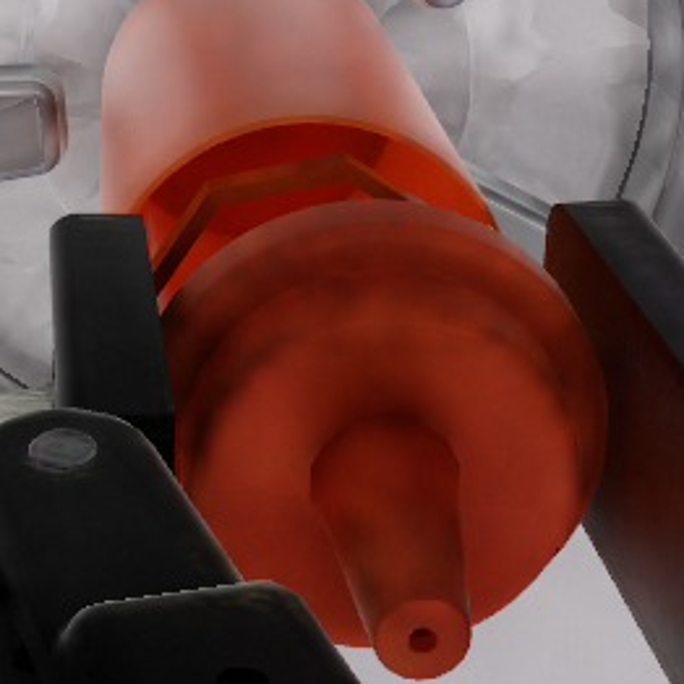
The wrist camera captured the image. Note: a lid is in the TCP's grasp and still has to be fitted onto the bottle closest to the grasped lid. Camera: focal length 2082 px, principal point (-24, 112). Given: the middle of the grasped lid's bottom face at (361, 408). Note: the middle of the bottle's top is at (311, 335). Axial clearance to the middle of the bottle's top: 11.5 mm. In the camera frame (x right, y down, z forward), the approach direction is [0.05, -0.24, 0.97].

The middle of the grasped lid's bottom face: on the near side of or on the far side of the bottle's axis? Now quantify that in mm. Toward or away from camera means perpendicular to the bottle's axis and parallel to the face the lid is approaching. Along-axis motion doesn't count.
far side, 2.5 mm

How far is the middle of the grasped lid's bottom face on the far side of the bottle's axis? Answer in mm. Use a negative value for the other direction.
2.5

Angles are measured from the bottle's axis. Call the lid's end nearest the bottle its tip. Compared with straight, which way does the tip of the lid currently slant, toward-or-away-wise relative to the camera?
Toward the camera

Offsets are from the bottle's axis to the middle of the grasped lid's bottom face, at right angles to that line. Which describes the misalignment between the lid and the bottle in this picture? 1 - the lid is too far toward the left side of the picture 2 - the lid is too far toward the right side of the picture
2
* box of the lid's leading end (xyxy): [132, 194, 590, 608]
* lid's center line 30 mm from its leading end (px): (438, 623)
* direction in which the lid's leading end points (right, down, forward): [0.01, -0.32, 0.95]
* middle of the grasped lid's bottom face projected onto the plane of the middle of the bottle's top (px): (343, 356)
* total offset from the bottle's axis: 3.2 mm
